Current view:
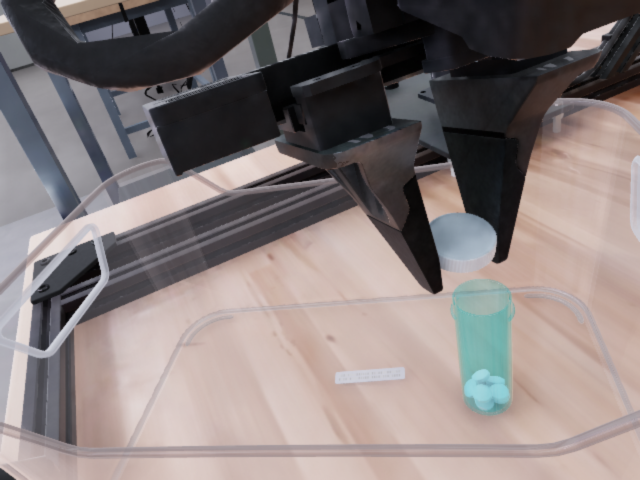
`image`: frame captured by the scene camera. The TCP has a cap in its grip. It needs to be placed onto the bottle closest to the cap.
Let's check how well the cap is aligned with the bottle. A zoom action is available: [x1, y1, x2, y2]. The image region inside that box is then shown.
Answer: [400, 180, 560, 340]
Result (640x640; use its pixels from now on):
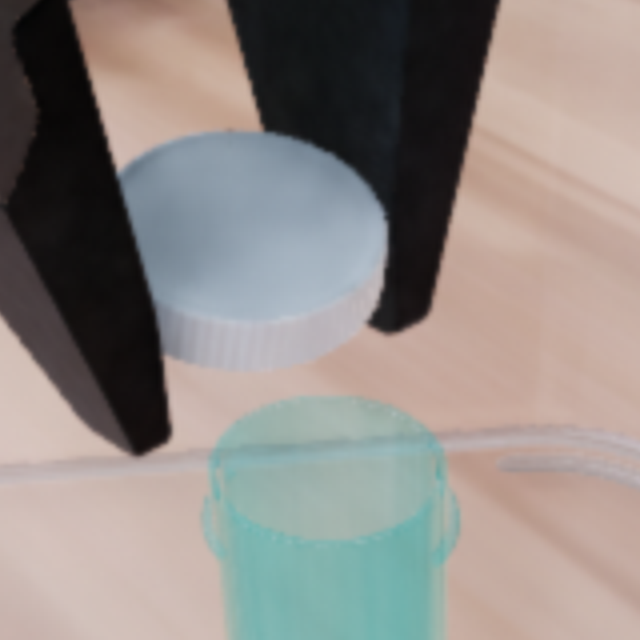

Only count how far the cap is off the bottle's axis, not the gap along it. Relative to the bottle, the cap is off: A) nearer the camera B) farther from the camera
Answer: B

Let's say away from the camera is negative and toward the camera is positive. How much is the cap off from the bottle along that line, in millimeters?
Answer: -1 mm

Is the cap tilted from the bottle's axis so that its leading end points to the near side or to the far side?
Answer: Far side

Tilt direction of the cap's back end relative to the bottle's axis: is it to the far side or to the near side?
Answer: Near side

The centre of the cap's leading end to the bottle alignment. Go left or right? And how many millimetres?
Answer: 7 mm right

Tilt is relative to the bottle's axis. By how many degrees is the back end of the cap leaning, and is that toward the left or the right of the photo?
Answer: 7°, toward the right.

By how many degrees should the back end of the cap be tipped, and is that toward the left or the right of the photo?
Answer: 7°, toward the left.

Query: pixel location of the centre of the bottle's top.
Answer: [325, 466]

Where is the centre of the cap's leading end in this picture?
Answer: [235, 271]

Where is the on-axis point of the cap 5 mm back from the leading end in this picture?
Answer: [238, 232]

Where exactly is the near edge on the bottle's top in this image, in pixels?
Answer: [333, 546]

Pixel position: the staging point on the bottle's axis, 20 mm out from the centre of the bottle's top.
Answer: [316, 304]

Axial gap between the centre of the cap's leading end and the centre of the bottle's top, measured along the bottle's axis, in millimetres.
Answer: 23 mm

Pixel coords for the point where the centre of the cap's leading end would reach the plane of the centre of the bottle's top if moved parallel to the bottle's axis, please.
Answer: [251, 459]
